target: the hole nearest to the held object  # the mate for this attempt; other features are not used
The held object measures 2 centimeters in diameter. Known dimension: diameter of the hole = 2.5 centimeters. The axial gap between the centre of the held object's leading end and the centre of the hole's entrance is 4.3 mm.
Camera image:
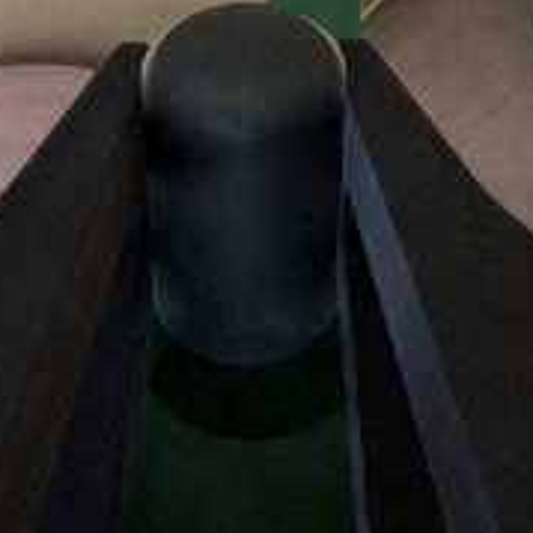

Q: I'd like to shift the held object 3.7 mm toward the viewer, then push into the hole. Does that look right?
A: Yes. It's already straight, so go ahead.

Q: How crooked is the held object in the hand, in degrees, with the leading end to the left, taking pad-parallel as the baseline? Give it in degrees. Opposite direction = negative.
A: 0

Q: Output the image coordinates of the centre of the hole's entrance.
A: (252,340)

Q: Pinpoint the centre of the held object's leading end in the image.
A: (246,291)

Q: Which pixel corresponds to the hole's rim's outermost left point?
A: (136,336)

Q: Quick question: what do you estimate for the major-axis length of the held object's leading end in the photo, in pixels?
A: 186

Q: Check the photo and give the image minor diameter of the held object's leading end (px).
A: 145

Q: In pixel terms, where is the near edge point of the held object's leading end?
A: (243,368)

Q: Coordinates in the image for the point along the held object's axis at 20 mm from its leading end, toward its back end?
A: (245,171)

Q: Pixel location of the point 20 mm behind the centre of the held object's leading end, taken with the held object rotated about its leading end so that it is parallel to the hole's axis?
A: (248,174)

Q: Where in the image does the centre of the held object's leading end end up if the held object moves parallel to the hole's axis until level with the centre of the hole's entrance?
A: (245,313)
